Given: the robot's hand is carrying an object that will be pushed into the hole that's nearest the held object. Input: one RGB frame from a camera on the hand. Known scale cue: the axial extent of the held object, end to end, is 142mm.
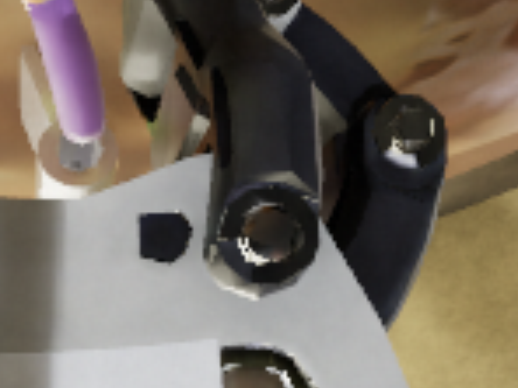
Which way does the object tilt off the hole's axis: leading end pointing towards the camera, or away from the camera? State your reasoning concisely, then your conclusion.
Leading end at [83, 124]
50 mm back along its center line: [64, 24]
If it were straight, that would be at [95, 18]
The difference has a component of 7.8 px towards the camera
At about 3.51 px/mm, that's 7.8 / 3.51 = 2.2 mm
Its rear end leans asin(2.2 / 50) = 3° that way, so its leading end points away from the camera
Final answer: Away
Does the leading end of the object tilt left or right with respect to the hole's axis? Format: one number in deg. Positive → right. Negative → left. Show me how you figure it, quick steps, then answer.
Leading end at [83, 124]
50 mm back along its center line: [64, 24]
If it were straight, that would be at [95, 18]
The difference has a component of 30.3 px left
At about 4.41 px/mm, that's 30.3 / 4.41 = 6.9 mm
Its rear end leans asin(6.9 / 50) = 8° that way, so its leading end points right
Final answer: 8
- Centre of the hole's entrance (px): [78, 150]
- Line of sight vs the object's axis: 28 degrees
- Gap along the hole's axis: 21.5 mm
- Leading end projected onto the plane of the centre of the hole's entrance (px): [79, 158]
